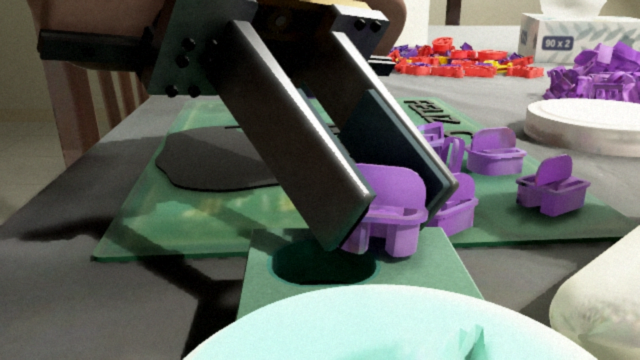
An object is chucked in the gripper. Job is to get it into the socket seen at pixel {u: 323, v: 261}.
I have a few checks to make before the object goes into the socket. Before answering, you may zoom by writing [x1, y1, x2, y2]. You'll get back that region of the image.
[230, 40, 550, 360]
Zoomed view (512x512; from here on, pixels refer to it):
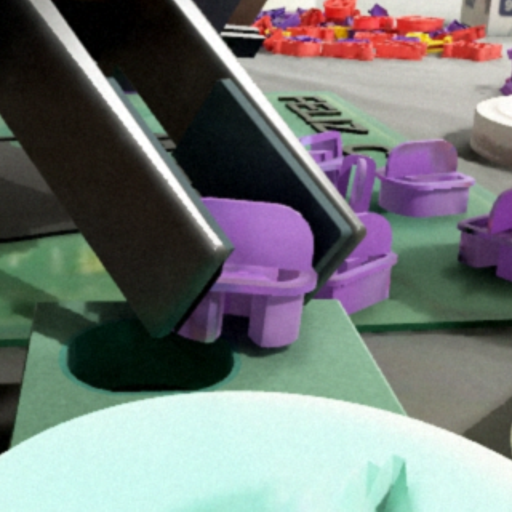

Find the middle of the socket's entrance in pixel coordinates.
[150, 354]

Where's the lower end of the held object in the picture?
[229, 322]

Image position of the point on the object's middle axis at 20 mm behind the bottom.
[242, 218]

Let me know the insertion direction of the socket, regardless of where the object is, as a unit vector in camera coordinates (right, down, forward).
[-0.01, 0.95, 0.33]

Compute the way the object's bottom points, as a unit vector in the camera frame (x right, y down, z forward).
[-0.09, 0.97, 0.24]

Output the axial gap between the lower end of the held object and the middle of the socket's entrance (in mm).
2 mm

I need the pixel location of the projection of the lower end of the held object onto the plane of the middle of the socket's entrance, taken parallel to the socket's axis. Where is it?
[229, 331]

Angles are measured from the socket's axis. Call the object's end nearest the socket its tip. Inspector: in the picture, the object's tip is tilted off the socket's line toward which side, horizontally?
Left

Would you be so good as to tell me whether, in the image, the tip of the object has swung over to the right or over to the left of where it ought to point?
It has swung 5° over to the left.

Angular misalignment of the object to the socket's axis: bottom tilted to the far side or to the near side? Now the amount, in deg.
Near side, 5 degrees

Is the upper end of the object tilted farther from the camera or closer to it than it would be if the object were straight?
farther

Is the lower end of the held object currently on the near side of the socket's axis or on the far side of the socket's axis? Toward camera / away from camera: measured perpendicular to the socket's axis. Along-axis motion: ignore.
Far side

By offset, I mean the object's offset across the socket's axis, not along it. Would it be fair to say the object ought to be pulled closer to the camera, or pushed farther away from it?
pulled
